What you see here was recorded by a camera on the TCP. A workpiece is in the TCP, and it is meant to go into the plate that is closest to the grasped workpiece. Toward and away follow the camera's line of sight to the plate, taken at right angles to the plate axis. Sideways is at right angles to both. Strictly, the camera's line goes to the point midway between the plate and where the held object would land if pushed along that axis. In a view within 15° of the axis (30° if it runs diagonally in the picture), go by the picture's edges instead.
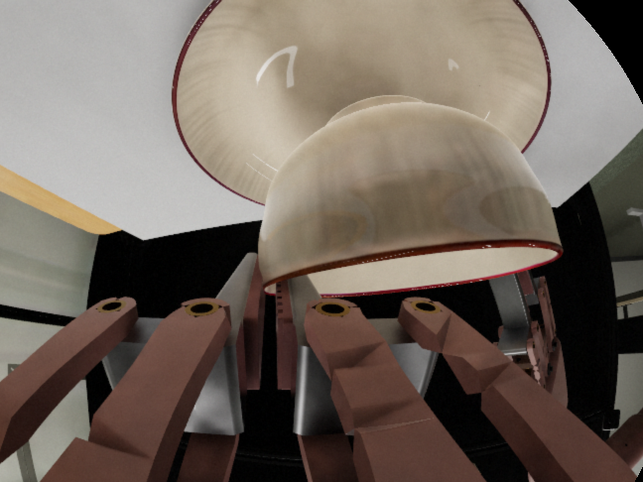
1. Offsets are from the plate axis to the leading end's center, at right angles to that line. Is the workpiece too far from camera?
No
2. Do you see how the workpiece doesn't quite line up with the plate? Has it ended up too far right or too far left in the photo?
It's ended up too far right.
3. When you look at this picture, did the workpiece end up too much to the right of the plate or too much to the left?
right
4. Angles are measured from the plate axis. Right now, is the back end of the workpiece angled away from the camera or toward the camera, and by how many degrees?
Away from the camera, 6 degrees
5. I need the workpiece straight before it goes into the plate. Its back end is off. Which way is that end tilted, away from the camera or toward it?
Away from the camera.
